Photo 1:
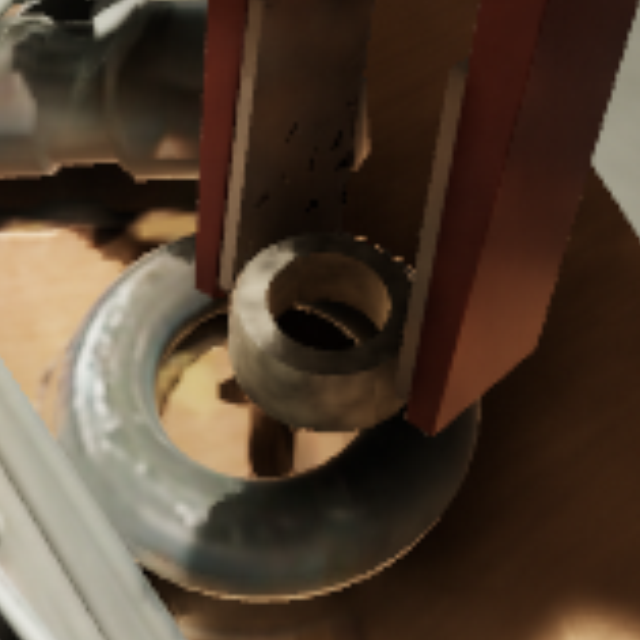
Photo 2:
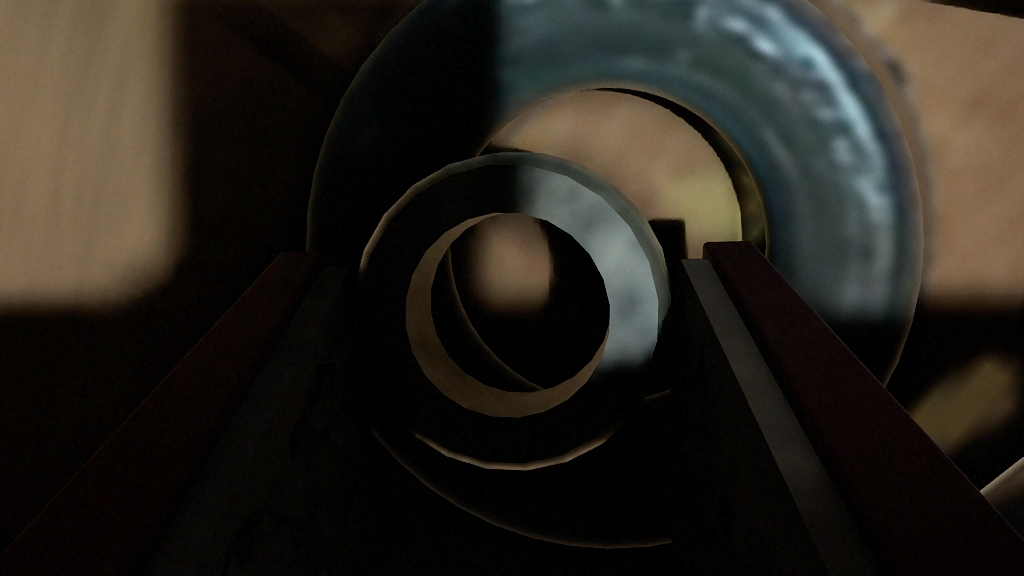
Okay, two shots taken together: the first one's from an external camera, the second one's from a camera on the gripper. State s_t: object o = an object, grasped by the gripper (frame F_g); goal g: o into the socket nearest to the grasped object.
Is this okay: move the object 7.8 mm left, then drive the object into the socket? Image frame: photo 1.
Not yet. Swing the object's back end 3° left, pivoting on its leading end. Then make that move, and push it straight in.
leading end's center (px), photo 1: (325,346)
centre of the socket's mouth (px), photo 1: (260,359)
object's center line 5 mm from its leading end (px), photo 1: (326,318)
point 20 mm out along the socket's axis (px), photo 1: (249,245)
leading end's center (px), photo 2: (520,302)
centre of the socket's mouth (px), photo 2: (607,246)
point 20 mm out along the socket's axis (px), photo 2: (616,248)
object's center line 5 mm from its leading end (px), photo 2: (512,310)
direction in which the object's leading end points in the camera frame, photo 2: [0.12, -0.09, 0.99]
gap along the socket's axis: 3.8 mm
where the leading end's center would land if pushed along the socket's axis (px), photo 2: (523,299)
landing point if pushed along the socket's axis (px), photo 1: (326,366)
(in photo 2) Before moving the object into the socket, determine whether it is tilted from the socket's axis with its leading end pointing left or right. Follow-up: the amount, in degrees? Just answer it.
right, 2°
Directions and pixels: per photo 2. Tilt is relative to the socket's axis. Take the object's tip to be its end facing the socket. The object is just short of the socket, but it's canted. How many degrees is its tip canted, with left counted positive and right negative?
-2°
